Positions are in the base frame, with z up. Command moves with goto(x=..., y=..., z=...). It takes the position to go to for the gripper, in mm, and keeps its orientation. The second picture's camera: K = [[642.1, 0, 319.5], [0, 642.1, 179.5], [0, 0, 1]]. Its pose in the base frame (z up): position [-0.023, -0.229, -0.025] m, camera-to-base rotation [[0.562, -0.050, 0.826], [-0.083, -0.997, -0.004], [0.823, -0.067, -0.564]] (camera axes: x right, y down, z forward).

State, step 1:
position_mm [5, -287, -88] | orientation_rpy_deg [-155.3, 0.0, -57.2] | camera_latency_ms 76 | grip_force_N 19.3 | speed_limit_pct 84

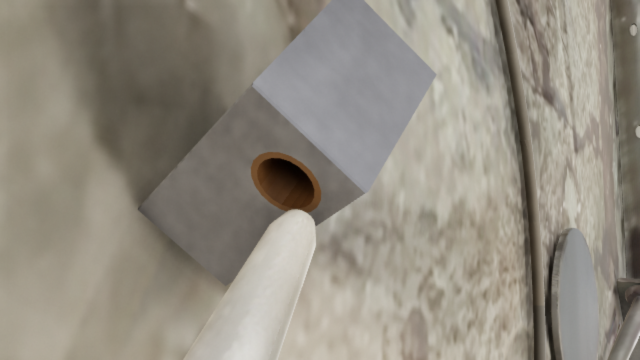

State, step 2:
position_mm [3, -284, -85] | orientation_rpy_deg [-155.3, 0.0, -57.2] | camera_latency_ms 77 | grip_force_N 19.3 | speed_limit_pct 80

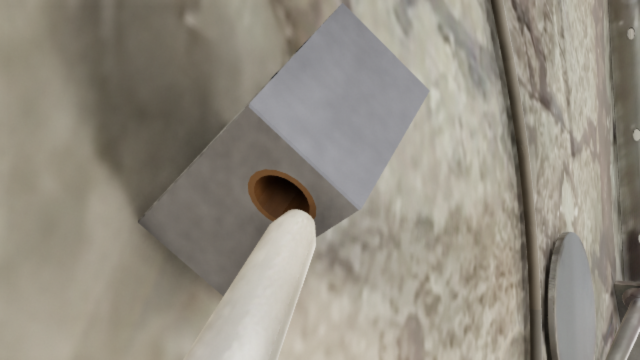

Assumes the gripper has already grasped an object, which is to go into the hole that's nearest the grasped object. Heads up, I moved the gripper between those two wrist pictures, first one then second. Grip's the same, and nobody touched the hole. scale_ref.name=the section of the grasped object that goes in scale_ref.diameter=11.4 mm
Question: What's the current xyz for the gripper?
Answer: [3, -284, -85]

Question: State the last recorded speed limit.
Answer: 80%

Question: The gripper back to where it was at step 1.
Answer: goto(x=5, y=-287, z=-88)

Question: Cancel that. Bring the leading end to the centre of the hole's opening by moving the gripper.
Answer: goto(x=6, y=-280, z=-91)
